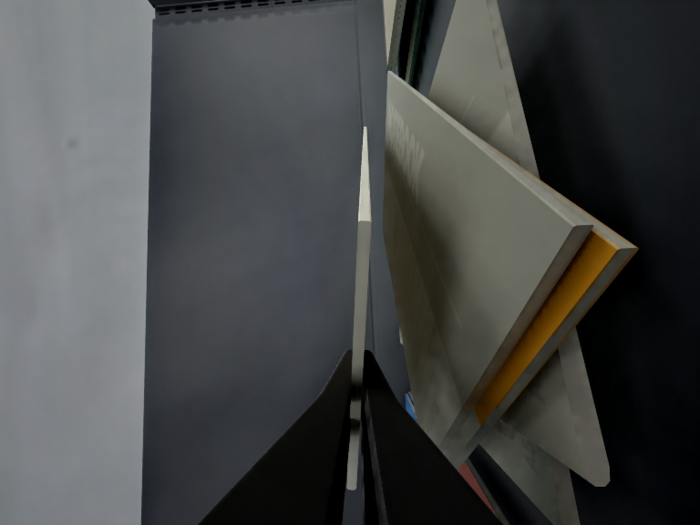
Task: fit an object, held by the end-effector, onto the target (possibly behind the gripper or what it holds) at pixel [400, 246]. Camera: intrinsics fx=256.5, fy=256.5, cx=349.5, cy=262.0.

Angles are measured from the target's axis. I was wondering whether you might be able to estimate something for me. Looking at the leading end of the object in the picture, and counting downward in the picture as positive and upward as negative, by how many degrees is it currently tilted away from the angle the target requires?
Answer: +5.0°
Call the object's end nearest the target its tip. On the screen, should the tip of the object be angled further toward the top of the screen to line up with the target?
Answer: Yes
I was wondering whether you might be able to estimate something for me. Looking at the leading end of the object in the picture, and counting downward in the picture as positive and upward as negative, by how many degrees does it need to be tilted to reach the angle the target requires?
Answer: -5.0°
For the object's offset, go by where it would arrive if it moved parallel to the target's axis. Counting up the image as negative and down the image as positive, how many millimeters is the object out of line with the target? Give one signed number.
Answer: +6.3 mm
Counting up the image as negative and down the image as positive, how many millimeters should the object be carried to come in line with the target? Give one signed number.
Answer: -6.3 mm
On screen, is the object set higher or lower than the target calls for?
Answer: lower
